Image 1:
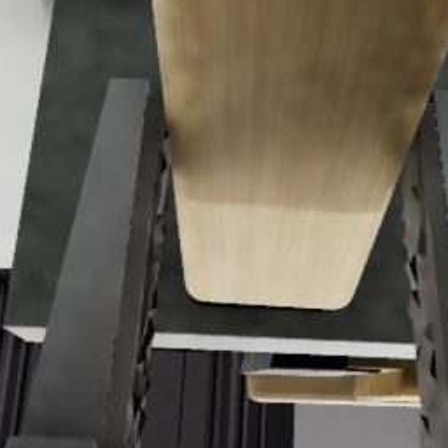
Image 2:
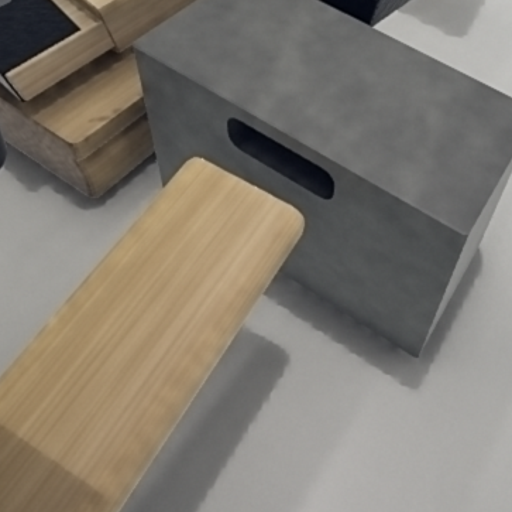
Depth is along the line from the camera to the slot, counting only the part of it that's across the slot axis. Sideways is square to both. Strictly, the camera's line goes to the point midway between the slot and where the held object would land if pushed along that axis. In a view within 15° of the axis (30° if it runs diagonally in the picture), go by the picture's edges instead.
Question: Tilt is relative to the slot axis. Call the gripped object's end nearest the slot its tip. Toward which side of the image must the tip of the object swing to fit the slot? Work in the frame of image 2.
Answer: Right
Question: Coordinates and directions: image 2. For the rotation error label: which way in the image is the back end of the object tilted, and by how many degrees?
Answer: Right, 7°
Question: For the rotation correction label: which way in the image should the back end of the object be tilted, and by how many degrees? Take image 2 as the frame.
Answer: Left, 7°
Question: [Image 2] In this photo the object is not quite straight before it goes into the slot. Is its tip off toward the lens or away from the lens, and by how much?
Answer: Toward the lens, 6°
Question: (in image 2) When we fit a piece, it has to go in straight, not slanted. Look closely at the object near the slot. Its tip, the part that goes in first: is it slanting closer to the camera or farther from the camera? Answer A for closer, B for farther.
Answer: A
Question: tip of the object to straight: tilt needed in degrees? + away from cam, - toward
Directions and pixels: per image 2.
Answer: +6°
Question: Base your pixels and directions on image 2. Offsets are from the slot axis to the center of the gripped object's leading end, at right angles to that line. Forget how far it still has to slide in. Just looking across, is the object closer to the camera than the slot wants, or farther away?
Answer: closer
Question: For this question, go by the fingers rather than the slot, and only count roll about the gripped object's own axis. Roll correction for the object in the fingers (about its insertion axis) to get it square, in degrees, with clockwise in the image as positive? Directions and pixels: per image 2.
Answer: -2°
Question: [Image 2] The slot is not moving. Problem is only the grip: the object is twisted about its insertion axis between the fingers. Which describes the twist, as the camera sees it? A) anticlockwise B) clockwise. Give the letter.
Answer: B
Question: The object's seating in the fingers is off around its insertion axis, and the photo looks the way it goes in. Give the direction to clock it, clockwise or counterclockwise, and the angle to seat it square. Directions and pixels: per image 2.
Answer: counterclockwise, 2°
